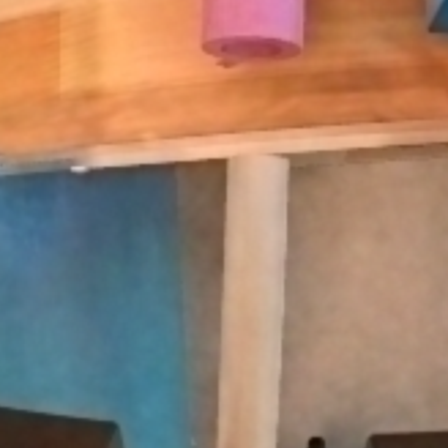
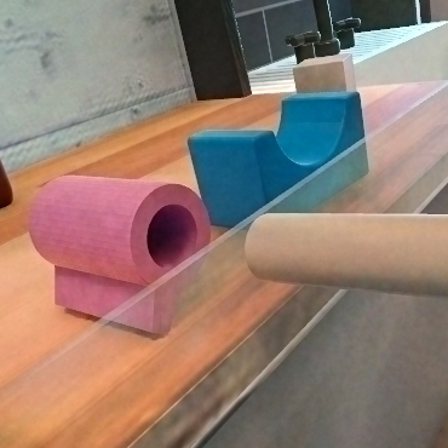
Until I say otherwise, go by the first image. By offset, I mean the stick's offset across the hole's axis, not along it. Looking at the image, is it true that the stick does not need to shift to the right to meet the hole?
Yes

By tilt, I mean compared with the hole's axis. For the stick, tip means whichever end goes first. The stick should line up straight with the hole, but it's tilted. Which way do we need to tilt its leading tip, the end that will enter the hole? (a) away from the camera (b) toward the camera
b

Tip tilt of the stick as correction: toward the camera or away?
As correction, the tip should be tilted 4° toward the camera.

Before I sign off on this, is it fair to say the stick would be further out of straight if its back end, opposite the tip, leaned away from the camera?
No
